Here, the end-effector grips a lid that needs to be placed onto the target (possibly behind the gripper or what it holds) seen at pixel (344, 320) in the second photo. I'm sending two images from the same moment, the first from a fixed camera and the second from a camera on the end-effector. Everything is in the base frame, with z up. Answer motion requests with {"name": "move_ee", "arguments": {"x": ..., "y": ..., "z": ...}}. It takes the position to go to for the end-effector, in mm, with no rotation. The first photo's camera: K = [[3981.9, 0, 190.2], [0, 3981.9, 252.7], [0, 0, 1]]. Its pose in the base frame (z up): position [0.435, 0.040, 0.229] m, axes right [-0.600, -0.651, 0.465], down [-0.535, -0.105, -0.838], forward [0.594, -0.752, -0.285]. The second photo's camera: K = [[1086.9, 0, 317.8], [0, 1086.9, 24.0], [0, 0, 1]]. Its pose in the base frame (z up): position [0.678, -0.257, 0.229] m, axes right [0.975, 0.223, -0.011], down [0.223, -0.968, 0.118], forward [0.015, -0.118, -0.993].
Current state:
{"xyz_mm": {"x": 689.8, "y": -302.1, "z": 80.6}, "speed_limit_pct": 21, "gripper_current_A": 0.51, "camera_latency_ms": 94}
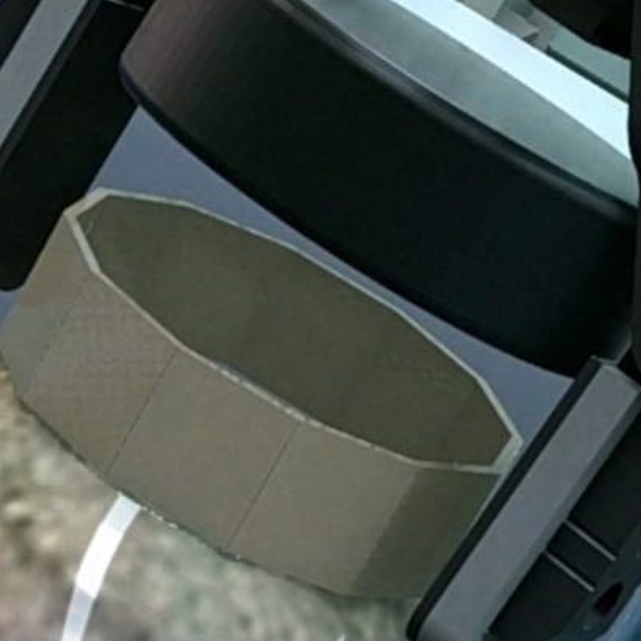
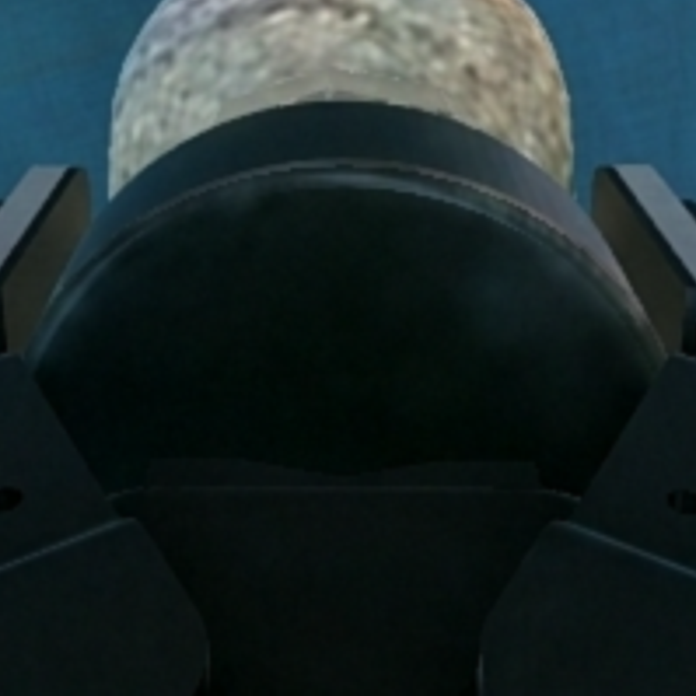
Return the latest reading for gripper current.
0.51 A
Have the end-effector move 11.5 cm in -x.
{"name": "move_ee", "arguments": {"x": 574.8, "y": -302.1, "z": 80.6}}
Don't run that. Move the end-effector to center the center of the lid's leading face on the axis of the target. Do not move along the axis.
{"name": "move_ee", "arguments": {"x": 690.2, "y": -301.7, "z": 80.6}}
